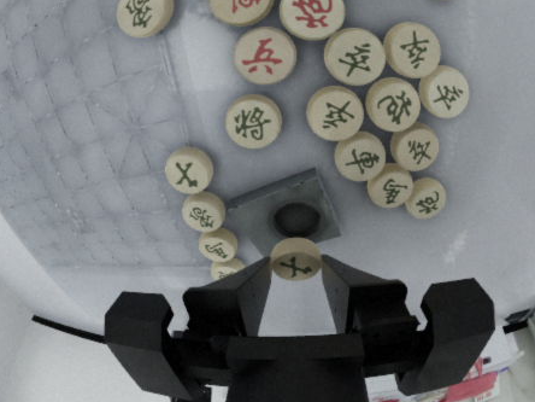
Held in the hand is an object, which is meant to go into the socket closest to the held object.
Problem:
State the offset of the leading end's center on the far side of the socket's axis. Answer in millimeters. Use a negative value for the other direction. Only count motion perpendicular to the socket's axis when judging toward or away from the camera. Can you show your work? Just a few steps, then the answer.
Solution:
Leading end at (295,253), socket at (297,221)
Gap along the axis ≈ 28.6 mm
Pushed straight in, it lands at (295,226)
Its miss has a component of 4.8 px farther from the camera
Scale that way ≈ 0.92 px/mm
Offset = 4.8 / 0.92 = 5.2 mm
So: 5.2

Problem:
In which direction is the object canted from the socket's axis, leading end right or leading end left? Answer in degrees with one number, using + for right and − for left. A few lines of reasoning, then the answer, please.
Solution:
Leading end at (295,253)
10 mm back along its center line: (296,263)
If it were straight, that would be at (295,263)
The difference has a component of 0.1 px right
At about 1.41 px/mm, that's 0.1 / 1.41 = 0.1 mm
Its rear end leans asin(0.1 / 10) = 1° that way, so its leading end points left
So: -1

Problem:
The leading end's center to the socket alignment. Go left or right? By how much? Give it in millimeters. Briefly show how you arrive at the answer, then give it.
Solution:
Leading end at (295,253), socket at (297,221)
Gap along the axis ≈ 28.6 mm
Pushed straight in, it lands at (295,226)
Its miss has a component of 1.2 px left
Scale that way ≈ 1.24 px/mm
Offset = 1.2 / 1.24 = 1.0 mm
So: Right, 1.0 mm

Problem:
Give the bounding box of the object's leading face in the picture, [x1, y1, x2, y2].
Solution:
[272, 236, 319, 267]

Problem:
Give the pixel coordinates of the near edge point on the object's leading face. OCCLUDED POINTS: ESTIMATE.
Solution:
(295,236)

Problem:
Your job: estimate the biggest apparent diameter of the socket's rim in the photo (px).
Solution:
48 px

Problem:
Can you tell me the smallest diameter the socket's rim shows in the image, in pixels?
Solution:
36 px

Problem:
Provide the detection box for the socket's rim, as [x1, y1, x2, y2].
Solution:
[272, 202, 320, 238]

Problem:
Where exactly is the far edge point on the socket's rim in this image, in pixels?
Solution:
(297,238)

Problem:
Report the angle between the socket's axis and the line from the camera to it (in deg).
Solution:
42 deg

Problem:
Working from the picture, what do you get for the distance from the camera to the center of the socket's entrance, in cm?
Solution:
20.6 cm

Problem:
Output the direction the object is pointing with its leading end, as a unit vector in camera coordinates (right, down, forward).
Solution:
[0.02, -0.70, 0.72]
